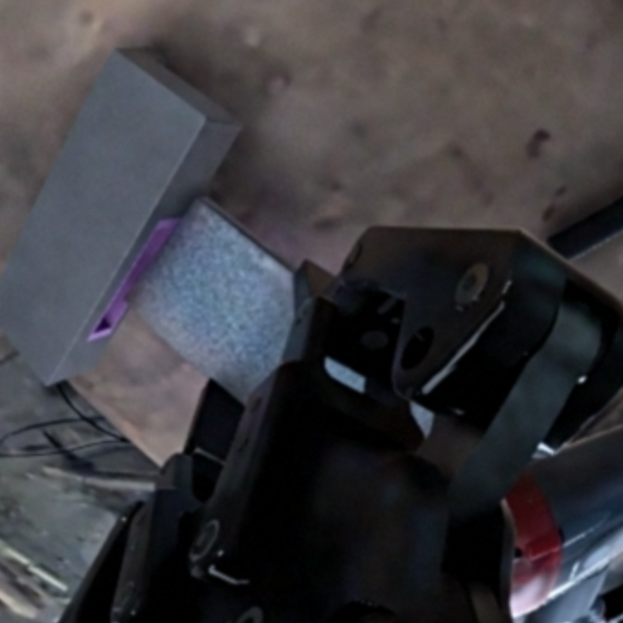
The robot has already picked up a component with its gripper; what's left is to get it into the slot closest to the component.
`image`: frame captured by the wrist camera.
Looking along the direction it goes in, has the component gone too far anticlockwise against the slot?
No
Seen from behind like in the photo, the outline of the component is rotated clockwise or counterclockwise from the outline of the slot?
clockwise
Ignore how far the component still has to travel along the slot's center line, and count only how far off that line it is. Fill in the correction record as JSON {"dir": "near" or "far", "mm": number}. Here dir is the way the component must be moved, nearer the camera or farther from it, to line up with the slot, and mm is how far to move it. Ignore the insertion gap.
{"dir": "far", "mm": 3}
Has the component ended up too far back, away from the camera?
No
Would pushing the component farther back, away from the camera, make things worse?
No
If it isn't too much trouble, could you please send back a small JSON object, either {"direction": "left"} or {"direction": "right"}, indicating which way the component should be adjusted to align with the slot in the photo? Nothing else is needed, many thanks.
{"direction": "left"}
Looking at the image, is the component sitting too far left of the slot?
No
